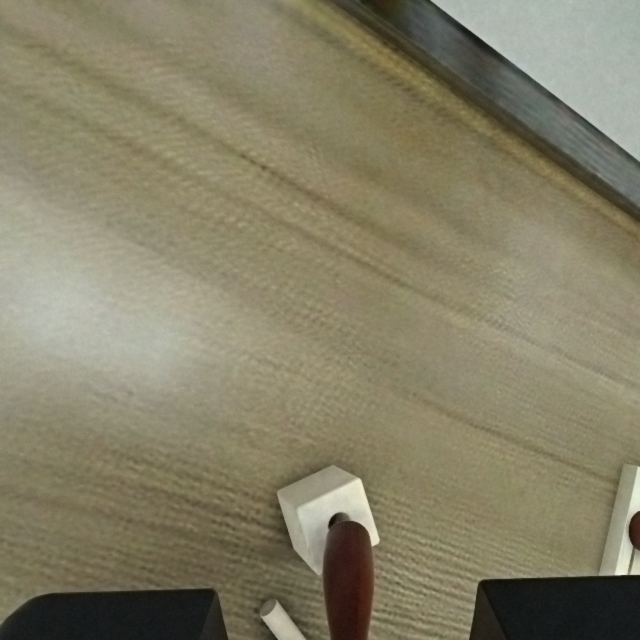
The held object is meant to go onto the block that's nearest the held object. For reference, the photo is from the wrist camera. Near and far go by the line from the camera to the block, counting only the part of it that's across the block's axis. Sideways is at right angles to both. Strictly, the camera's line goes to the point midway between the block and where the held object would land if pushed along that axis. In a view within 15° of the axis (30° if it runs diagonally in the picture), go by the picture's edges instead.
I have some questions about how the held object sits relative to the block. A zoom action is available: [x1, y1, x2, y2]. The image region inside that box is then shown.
[240, 410, 470, 640]
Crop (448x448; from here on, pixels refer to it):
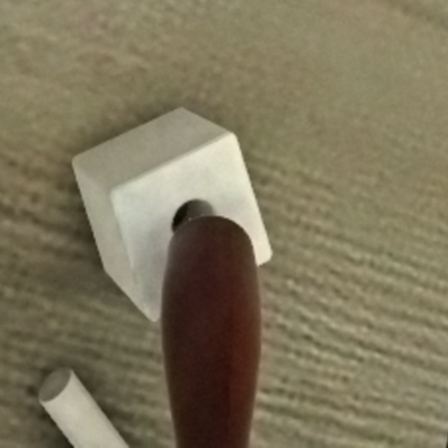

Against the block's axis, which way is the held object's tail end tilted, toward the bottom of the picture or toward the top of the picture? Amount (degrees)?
28 degrees down

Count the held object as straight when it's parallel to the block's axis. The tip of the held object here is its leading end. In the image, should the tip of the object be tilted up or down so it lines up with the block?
down
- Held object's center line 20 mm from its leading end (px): [213, 324]
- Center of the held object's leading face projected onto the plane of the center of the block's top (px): [195, 239]
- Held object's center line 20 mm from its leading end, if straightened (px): [258, 289]
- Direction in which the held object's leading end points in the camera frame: [0.03, -0.20, 0.98]
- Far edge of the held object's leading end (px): [241, 278]

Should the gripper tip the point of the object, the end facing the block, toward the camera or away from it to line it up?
Toward the camera

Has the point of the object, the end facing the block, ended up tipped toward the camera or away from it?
Away from it
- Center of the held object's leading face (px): [210, 251]

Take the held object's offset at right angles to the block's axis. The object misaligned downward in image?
Yes

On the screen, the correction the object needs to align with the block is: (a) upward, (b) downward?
(a) upward
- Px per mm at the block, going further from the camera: 4.3
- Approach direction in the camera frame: [-0.38, 0.08, 0.92]
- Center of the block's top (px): [195, 226]
